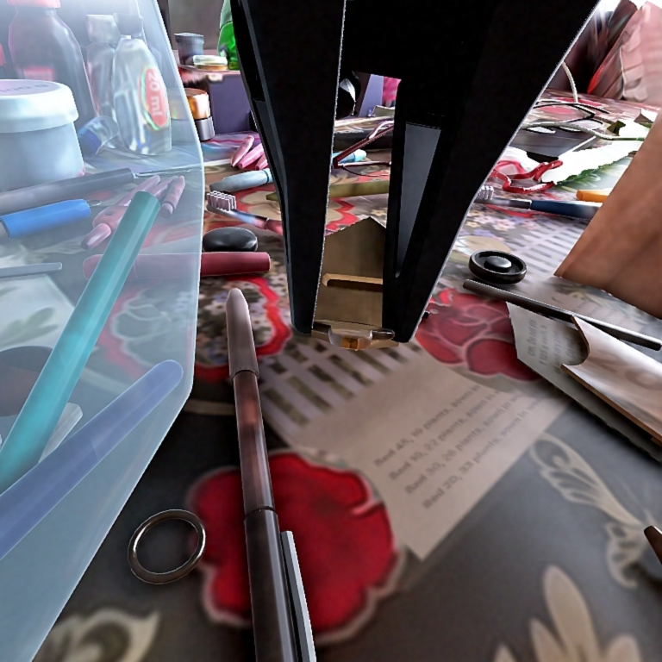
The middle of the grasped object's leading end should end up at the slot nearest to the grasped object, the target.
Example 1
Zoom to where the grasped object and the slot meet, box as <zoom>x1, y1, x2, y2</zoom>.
<zoom>240, 230, 460, 450</zoom>
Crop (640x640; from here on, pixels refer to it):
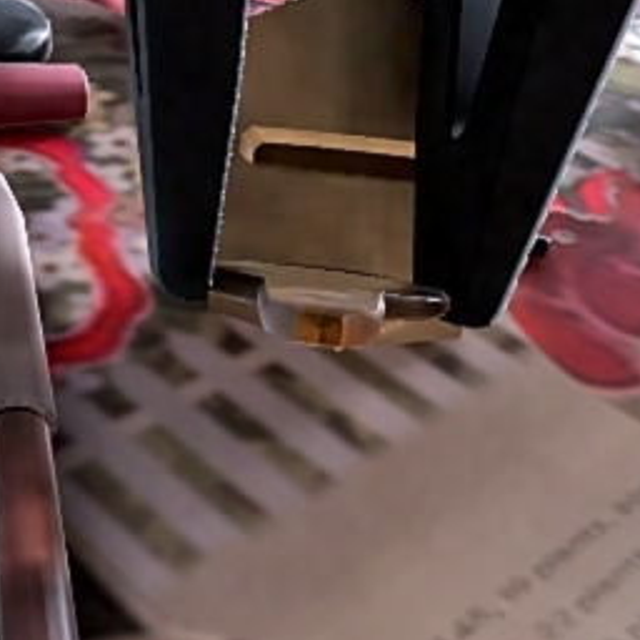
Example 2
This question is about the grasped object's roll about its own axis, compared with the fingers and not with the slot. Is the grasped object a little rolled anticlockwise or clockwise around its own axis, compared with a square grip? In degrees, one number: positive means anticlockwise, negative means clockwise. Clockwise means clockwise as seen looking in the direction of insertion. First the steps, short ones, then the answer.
Across its leading end, its midline runs from [274, 268] to [369, 280]
Square in the fingers, that would run from [274, 269] to [369, 279]
So it's rolled about 1° clockwise
So: -1
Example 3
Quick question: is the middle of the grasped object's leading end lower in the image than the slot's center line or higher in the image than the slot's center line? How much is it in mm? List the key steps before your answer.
Leading end at [321, 274], slot at [357, 156]
Gap along the axis ≈ 0.5 mm
Pushed straight in, it lands at [321, 274]
Its miss has a component of 118.0 px toward the bottom of the picture
Scale that way ≈ 10.52 px/mm
Offset = 118.0 / 10.52 = 11.2 mm
So: lower, 11.2 mm
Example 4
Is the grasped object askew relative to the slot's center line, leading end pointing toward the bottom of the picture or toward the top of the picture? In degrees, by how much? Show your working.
Leading end at [321, 274]
50 mm back along its center line: [320, 320]
If it were straight, that would be at [315, 300]
The difference has a component of 19.9 px toward the bottom of the picture
At about 17.33 px/mm, that's 19.9 / 17.33 = 1.1 mm
Its tail end leans asin(1.1 / 50) = 1° that way, so its leading end points toward the top of the picture
So: up, 1 degree
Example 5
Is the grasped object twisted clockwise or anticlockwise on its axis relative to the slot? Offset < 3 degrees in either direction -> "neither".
neither
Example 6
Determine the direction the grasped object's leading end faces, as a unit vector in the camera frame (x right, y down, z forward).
[0.04, -0.07, 1.00]
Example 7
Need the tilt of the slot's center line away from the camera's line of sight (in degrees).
4 degrees
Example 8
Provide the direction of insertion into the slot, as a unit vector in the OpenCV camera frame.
[0.05, -0.04, 1.00]
